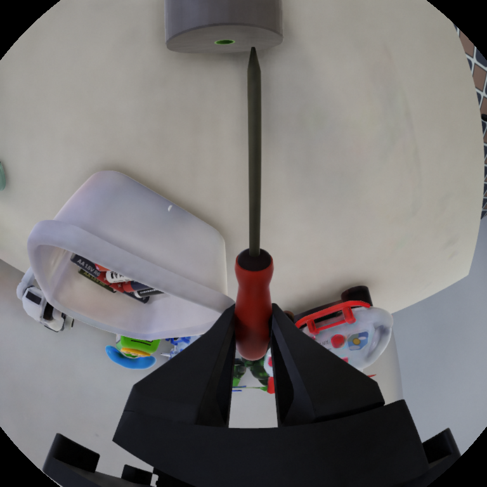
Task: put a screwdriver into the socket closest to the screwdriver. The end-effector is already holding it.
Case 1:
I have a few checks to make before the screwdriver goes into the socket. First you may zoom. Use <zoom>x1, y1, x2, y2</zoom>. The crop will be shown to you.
<zoom>210, 20, 340, 150</zoom>
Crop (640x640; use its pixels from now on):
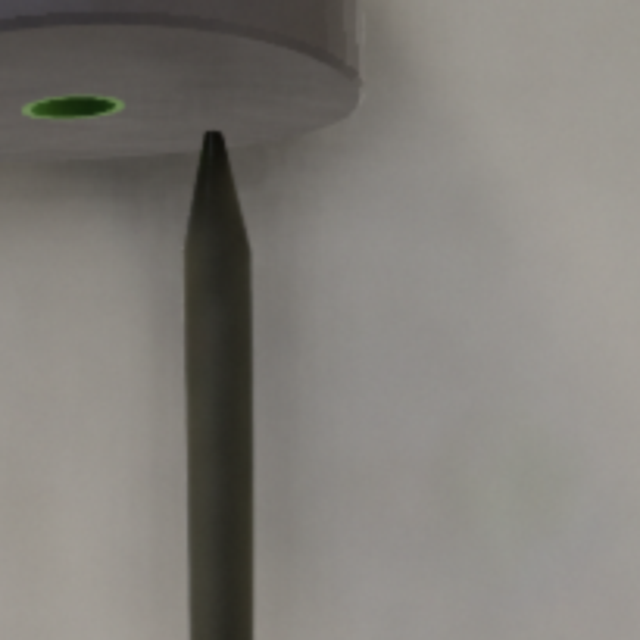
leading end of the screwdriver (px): (213, 133)
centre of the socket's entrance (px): (73, 107)
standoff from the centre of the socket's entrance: 2.6 mm
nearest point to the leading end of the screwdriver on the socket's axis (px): (74, 145)
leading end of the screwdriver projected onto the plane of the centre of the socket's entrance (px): (212, 94)
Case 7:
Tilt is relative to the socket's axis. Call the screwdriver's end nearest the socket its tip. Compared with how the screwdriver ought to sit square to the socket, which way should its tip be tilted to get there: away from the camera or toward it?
Toward it
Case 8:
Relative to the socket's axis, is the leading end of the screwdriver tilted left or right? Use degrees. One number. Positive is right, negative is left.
0
